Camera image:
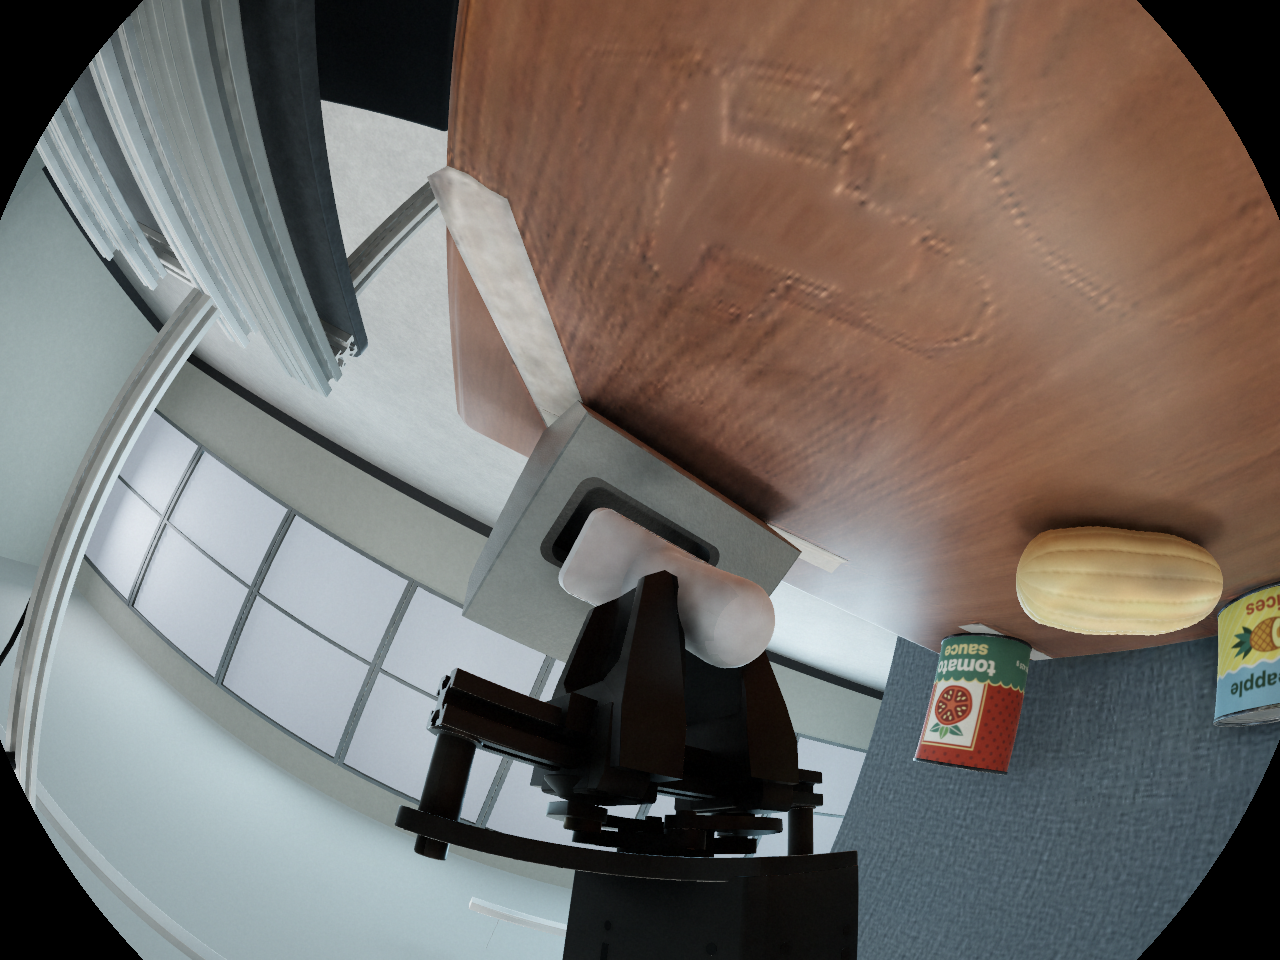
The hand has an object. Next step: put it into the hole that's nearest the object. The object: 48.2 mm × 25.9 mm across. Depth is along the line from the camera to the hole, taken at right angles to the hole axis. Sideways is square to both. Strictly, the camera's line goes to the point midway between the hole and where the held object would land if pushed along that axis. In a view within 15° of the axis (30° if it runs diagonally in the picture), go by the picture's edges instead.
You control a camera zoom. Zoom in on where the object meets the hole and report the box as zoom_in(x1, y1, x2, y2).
zoom_in(430, 440, 840, 850)
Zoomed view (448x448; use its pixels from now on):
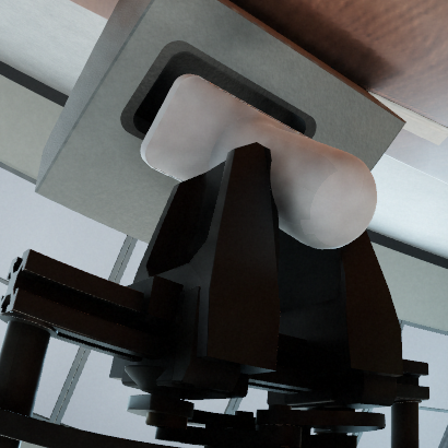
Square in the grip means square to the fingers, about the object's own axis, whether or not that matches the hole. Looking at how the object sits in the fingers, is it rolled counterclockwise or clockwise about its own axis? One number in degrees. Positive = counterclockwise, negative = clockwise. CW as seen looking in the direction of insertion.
0
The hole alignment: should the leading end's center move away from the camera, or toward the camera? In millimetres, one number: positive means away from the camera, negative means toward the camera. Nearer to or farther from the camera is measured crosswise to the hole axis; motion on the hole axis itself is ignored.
1.6
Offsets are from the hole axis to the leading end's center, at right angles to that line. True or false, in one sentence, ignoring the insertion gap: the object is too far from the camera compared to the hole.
False, it is not too far from the camera.
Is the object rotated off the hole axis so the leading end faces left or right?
left
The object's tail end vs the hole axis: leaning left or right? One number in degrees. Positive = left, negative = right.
-16
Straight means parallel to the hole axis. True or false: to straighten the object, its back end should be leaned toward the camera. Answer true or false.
false
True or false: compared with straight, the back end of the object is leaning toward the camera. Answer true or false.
true
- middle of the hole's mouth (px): [223, 125]
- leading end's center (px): [232, 151]
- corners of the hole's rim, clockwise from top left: [178, 45], [311, 123], [261, 192], [127, 125]
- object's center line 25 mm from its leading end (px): [276, 173]
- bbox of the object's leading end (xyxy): [133, 67, 317, 222]
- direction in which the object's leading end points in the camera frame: [-0.40, -0.03, 0.92]
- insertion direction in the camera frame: [-0.22, -0.27, 0.94]
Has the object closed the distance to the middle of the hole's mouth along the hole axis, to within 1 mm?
no
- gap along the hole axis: 19.1 mm
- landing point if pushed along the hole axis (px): [217, 122]
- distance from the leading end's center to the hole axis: 1.9 mm
